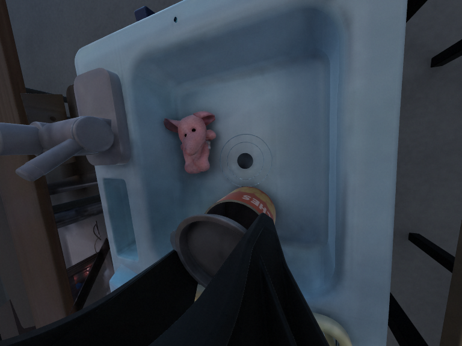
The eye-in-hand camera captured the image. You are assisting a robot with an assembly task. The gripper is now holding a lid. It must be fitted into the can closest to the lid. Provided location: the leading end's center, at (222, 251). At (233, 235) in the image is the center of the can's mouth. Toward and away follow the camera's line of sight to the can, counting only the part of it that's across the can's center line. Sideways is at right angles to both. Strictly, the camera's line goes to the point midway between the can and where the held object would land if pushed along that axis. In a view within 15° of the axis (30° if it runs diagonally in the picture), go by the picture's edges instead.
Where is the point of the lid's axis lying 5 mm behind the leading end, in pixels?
(218, 256)
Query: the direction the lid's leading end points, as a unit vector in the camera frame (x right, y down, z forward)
[0.40, -0.32, 0.86]
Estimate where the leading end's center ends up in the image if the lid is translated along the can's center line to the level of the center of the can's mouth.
(234, 232)
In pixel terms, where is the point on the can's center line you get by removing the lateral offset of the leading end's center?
(221, 255)
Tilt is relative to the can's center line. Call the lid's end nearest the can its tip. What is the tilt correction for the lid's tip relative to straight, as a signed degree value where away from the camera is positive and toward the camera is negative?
+11°
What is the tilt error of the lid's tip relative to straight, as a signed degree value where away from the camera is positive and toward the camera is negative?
-11°
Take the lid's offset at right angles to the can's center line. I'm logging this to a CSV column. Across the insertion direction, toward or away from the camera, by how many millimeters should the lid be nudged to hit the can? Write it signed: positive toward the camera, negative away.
-3.0
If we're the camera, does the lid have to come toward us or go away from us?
away from us
